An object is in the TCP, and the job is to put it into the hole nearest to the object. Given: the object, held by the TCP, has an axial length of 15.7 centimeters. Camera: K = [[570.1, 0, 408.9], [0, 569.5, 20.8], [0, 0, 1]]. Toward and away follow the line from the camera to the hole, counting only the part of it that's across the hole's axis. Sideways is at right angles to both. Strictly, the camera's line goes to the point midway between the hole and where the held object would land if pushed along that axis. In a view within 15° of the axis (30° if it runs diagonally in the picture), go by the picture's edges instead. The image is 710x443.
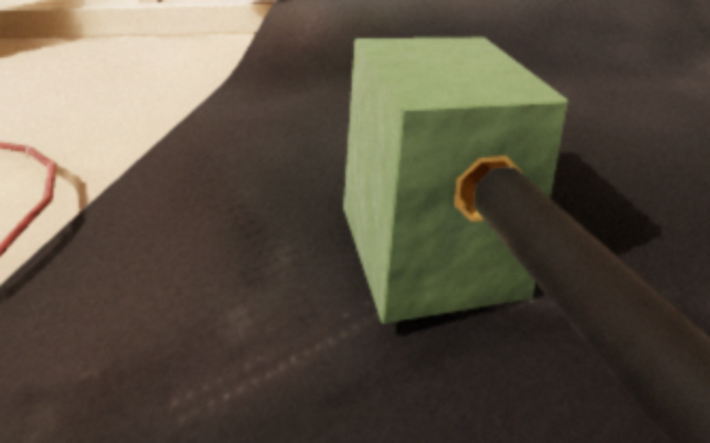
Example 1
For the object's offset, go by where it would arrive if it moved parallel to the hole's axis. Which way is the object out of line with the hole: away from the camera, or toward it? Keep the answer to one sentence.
It is out of line toward the camera.
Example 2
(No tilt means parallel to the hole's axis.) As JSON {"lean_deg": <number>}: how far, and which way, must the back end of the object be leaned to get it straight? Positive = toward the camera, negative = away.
{"lean_deg": -8}
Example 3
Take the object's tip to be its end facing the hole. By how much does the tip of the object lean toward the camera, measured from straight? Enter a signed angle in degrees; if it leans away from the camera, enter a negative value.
-8°
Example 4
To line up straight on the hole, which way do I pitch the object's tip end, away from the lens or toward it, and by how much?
Toward the lens, 8°
